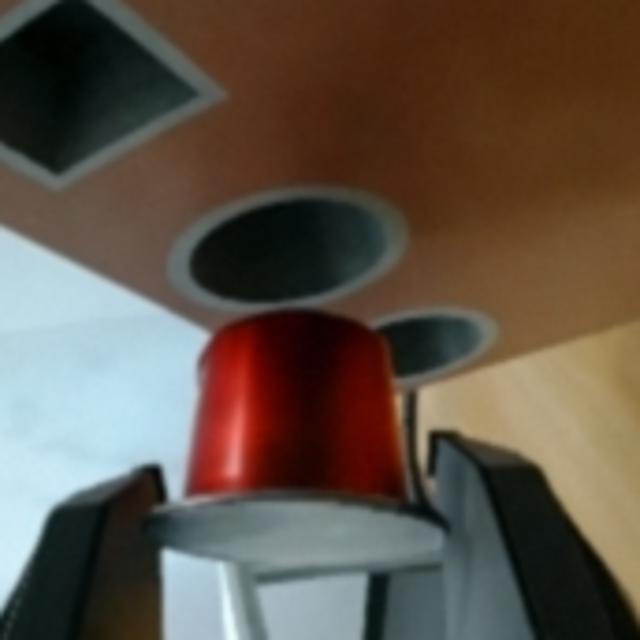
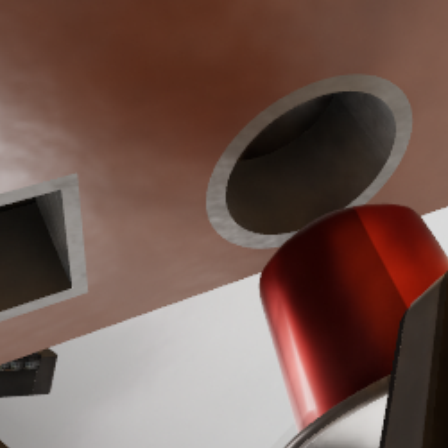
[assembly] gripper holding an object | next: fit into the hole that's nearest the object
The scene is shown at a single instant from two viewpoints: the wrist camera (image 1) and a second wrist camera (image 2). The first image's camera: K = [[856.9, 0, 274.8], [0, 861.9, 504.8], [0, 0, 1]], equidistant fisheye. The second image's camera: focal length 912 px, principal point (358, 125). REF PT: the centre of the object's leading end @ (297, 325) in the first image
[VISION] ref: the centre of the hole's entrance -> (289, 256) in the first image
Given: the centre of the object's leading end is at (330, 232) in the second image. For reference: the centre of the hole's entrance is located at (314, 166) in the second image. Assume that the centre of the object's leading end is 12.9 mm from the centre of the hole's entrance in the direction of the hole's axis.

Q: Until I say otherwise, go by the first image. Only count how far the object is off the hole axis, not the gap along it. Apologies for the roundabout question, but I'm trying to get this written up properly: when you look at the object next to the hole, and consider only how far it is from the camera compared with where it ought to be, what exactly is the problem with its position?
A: It's too close to the camera

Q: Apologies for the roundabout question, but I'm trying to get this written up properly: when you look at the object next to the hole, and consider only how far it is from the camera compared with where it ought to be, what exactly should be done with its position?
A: Move it farther from the camera

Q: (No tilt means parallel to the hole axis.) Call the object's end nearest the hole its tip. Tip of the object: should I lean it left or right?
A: Left.

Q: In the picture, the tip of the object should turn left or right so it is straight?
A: left

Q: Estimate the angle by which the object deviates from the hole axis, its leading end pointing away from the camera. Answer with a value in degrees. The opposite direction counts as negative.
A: +1
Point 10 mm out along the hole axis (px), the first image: (300, 319)
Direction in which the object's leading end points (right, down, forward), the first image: [0.02, -0.97, 0.24]
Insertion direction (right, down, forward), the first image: [-0.15, -0.96, 0.23]
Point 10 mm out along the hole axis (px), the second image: (347, 214)
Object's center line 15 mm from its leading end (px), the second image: (374, 329)
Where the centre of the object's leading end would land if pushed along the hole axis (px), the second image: (287, 167)
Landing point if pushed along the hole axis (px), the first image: (282, 240)
